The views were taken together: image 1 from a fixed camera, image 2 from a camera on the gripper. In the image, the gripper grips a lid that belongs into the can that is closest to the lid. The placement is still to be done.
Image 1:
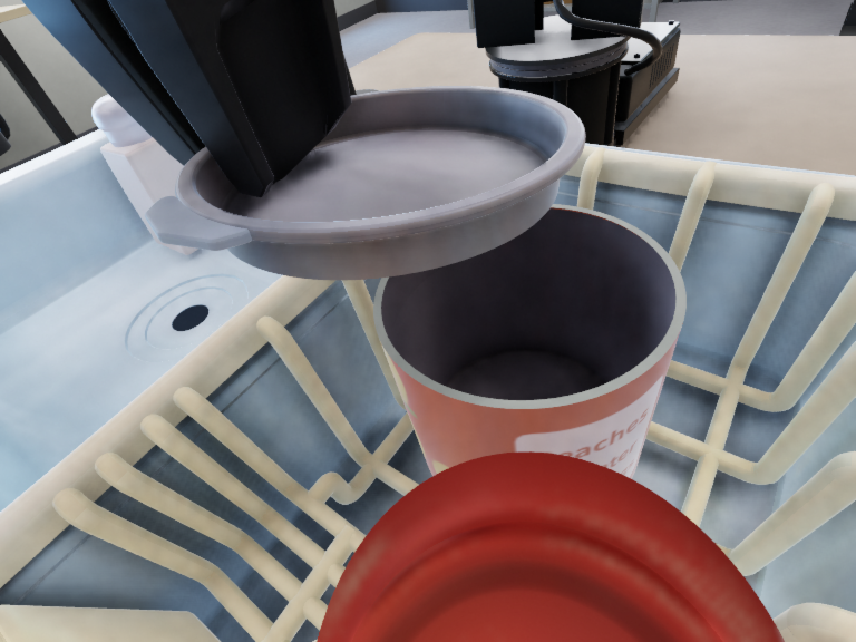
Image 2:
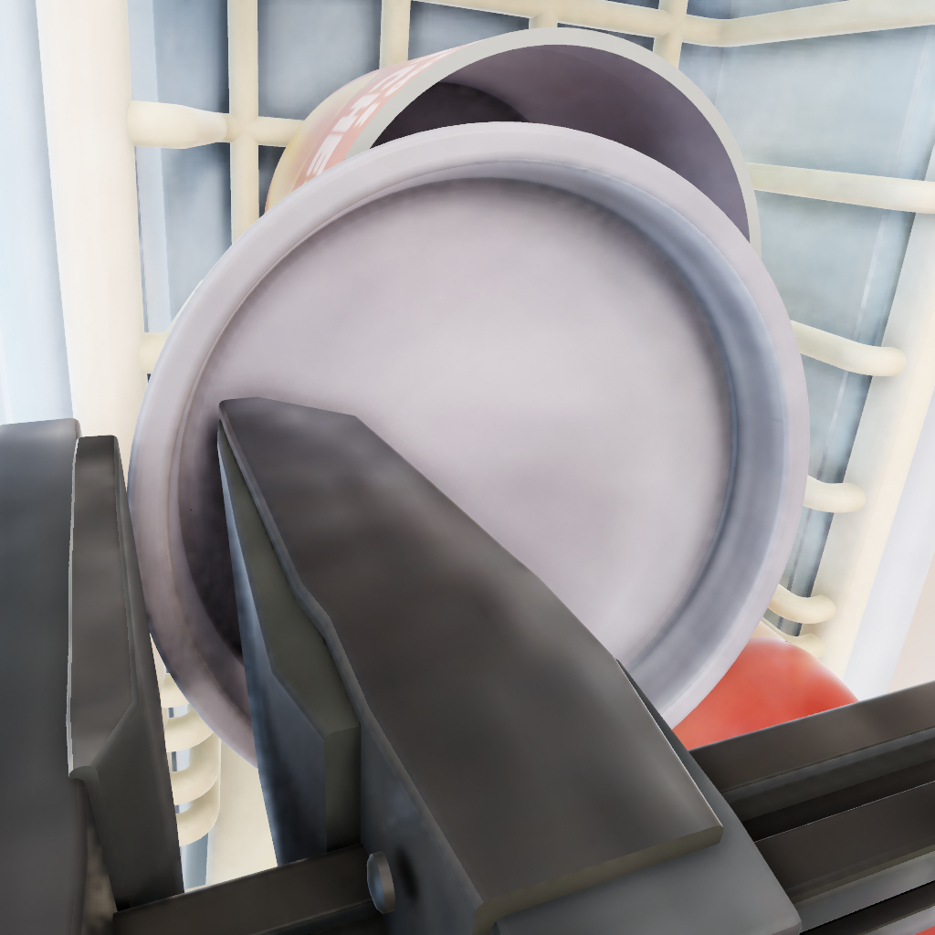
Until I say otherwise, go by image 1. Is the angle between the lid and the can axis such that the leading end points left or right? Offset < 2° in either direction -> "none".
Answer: Left
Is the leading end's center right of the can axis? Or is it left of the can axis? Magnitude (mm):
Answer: Left, 22.2 mm
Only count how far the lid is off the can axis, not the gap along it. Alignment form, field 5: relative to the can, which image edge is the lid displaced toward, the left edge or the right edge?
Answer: Left edge
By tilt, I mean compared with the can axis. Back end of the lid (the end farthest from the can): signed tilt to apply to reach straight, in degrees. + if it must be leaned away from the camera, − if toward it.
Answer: -5.4°
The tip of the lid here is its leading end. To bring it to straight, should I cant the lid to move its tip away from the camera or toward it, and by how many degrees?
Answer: Tip away from the camera, 5.4°
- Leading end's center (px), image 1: x=387, y=186
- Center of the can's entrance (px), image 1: x=518, y=284
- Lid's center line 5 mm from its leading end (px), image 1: x=383, y=158
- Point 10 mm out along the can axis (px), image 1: x=517, y=246
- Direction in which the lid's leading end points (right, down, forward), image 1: [0.10, 0.77, 0.63]
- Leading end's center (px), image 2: x=482, y=483
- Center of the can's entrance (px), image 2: x=551, y=302
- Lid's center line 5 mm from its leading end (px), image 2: x=500, y=497
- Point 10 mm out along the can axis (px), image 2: x=586, y=319
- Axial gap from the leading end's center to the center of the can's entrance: 26.8 mm
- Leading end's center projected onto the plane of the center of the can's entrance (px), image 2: x=411, y=401
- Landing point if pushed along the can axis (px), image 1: x=416, y=297
